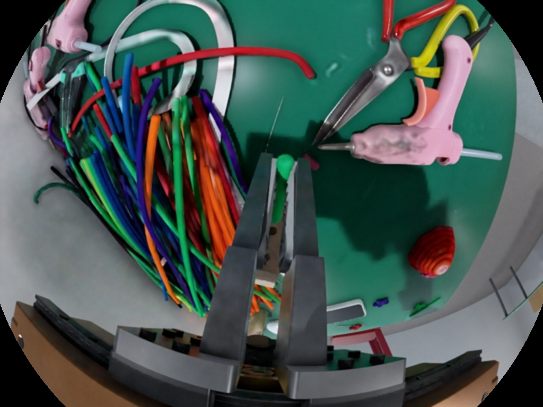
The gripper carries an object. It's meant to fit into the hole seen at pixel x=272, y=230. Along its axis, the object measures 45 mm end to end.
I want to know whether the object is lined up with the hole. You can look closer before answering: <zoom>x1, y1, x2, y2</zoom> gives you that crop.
<zoom>220, 170, 330, 280</zoom>
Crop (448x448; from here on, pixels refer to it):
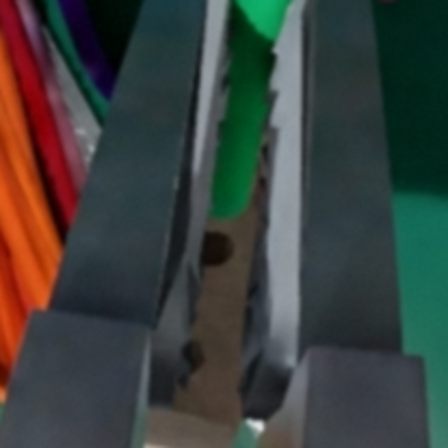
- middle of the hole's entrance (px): x=212, y=248
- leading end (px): x=223, y=204
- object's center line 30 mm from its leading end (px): x=249, y=58
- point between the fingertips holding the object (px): x=257, y=6
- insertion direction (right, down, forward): [-0.10, 0.62, 0.78]
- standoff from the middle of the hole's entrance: 26.5 mm
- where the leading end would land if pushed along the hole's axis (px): x=204, y=297

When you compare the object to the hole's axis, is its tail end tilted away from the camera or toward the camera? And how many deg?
toward, 5°

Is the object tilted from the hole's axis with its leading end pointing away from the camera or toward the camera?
away

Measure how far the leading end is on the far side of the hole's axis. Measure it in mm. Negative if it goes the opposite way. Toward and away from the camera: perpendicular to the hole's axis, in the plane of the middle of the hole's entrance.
-9.2

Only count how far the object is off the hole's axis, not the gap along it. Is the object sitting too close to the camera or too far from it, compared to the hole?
Too close

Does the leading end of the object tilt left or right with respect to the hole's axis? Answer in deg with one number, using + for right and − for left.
1

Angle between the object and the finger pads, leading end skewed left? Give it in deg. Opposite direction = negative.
0
